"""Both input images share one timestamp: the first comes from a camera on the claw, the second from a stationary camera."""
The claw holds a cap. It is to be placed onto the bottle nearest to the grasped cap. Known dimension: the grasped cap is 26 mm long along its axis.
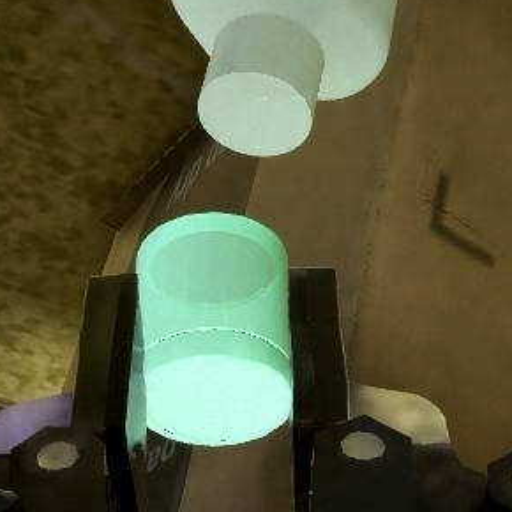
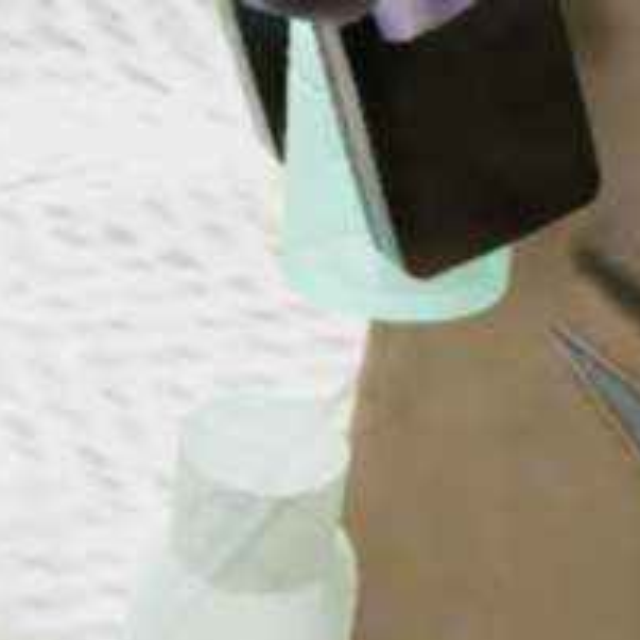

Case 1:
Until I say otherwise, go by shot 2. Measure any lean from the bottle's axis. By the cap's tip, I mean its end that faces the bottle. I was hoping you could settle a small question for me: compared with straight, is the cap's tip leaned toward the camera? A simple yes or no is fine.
Yes
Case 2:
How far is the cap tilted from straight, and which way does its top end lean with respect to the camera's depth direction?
11 degrees, top end away from the camera
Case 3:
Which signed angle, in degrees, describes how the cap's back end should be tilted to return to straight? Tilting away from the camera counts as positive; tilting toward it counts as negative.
-11°
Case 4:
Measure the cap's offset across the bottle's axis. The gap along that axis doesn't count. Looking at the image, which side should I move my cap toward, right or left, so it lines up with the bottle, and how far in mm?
Left, 10.7 mm
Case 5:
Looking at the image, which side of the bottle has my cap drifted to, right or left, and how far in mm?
Right, 10.7 mm
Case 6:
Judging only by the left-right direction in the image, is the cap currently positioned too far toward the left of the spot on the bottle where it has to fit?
No
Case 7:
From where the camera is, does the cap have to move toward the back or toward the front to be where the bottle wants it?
front
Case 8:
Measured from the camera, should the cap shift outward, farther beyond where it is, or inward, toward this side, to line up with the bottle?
Inward
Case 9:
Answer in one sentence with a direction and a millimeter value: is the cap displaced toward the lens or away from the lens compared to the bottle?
It is displaced 2.3 mm away from the lens.
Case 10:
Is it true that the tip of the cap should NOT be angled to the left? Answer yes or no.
no
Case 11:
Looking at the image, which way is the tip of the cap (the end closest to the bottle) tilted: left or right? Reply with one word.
right
